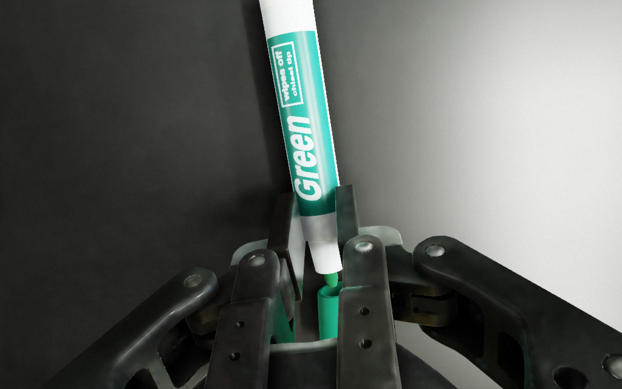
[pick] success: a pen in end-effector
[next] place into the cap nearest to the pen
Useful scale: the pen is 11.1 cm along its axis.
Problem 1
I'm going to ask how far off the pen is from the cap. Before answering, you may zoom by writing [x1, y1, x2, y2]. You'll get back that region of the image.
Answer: [270, 180, 400, 310]
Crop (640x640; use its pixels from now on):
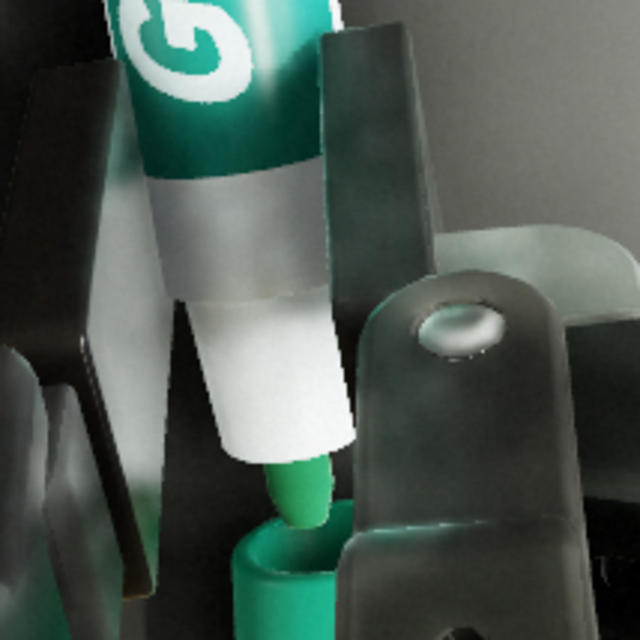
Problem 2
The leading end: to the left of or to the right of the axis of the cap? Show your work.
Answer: Leading end at [306, 523], cap at [330, 538]
Gap along the axis ≈ 2.3 mm
Pushed straight in, it lands at [311, 550]
Its miss has a component of 21.1 px to the left
Scale that way ≈ 12.52 px/mm
Offset = 21.1 / 12.52 = 1.7 mm
Answer: Left
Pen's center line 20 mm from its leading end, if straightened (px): [267, 283]
